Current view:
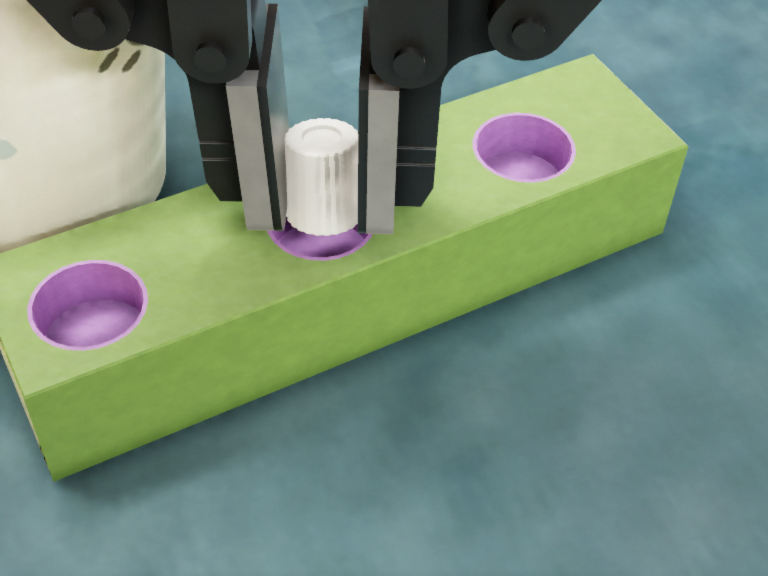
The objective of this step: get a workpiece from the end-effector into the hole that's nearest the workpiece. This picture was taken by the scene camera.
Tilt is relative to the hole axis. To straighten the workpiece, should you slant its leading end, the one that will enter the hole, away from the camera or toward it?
away
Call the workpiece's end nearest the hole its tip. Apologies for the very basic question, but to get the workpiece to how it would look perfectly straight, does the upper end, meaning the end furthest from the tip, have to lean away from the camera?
No
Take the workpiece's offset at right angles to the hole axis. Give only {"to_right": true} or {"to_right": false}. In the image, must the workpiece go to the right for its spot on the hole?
{"to_right": false}
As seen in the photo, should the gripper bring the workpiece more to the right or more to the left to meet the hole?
It should bring it more to the left.
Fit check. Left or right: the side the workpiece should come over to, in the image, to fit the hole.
Left
